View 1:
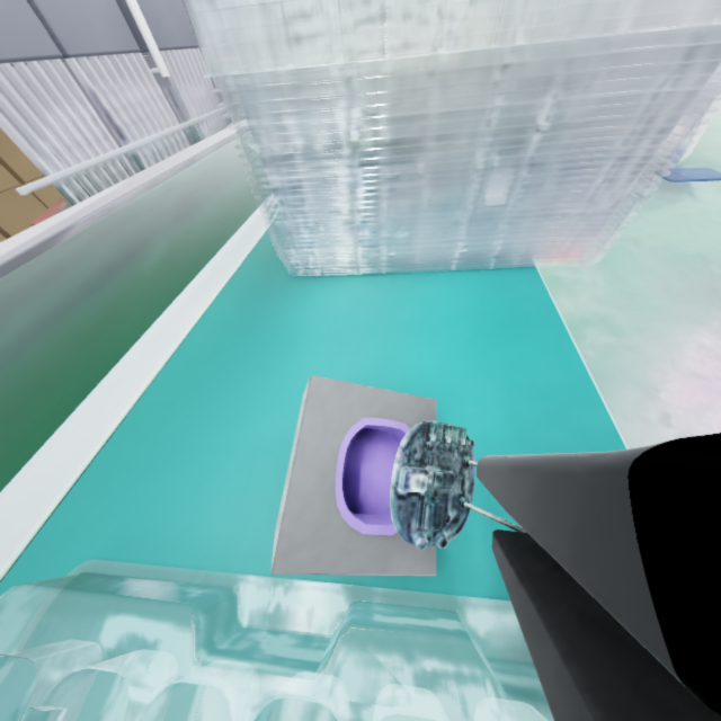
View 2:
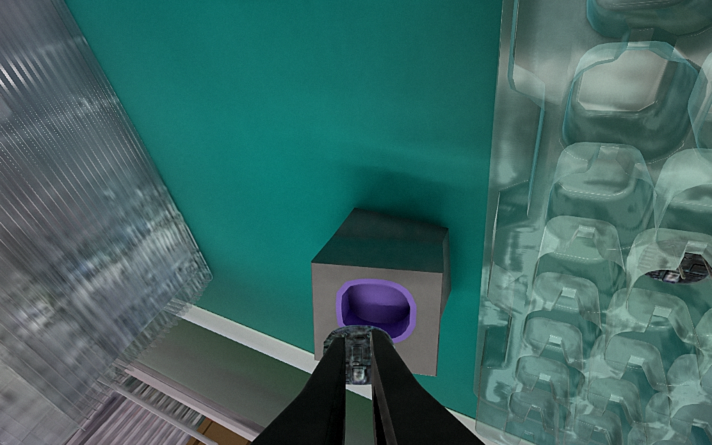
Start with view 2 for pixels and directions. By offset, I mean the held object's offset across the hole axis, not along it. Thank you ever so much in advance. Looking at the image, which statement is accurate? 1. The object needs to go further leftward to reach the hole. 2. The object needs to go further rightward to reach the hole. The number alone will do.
2
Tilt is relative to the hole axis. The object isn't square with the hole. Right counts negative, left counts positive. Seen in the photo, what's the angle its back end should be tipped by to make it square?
8.9°
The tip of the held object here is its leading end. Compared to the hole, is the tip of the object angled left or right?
Left.
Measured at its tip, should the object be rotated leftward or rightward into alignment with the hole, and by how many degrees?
Rightward, 8.9°
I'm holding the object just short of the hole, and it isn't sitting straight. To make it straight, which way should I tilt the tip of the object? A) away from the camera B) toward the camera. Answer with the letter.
B
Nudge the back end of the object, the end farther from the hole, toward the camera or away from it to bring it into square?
Away from it
